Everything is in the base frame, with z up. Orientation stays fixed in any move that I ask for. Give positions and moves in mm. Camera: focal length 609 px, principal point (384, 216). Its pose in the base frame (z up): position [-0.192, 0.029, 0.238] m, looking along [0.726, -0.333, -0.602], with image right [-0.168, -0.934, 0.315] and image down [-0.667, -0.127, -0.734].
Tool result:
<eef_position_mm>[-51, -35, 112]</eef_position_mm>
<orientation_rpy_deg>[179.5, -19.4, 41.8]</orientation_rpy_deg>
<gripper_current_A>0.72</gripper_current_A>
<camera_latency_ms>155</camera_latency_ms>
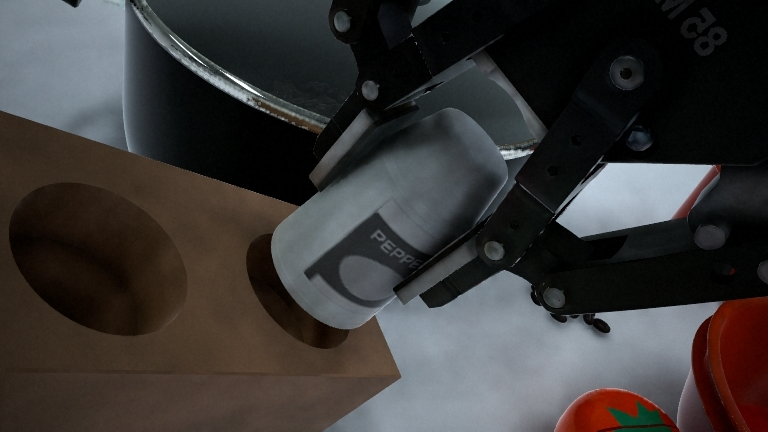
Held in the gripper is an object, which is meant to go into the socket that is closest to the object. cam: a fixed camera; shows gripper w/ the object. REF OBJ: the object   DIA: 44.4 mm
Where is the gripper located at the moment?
[-51, -35, 112]

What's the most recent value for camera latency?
155 ms
